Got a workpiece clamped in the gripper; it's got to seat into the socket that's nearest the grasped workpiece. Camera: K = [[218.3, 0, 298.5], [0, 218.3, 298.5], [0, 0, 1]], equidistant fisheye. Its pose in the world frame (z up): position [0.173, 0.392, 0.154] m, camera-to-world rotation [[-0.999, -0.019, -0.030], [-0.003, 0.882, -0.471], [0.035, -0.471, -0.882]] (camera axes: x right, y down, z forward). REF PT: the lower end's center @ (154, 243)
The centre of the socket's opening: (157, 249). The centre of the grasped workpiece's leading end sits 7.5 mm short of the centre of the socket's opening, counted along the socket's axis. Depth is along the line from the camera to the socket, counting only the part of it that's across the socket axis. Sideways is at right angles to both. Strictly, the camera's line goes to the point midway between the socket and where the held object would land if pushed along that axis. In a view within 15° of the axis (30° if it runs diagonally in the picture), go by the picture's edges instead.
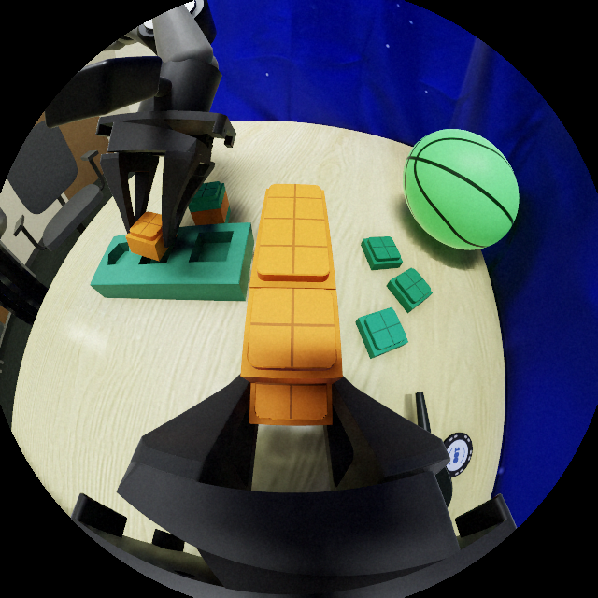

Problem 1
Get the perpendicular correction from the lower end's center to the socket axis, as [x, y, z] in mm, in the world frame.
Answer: [-0.4, 0.2, 0.0]

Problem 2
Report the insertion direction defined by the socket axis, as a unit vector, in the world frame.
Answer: [0.00, 0.00, -1.00]

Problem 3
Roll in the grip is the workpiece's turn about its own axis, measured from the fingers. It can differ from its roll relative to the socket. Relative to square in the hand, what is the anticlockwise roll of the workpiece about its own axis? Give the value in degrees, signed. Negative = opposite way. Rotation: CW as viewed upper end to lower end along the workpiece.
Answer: -10

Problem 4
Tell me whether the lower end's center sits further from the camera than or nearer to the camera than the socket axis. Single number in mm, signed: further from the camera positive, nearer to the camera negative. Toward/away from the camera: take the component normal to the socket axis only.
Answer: +0.4

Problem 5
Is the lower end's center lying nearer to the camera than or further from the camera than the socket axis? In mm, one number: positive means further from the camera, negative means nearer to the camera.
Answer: +0.4
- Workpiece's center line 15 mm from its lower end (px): (150, 231)
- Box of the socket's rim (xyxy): [138, 234, 178, 264]
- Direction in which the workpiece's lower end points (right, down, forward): [-0.30, 0.50, 0.81]
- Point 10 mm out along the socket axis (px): (153, 241)
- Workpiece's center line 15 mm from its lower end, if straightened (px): (146, 231)
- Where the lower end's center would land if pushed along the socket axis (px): (157, 249)
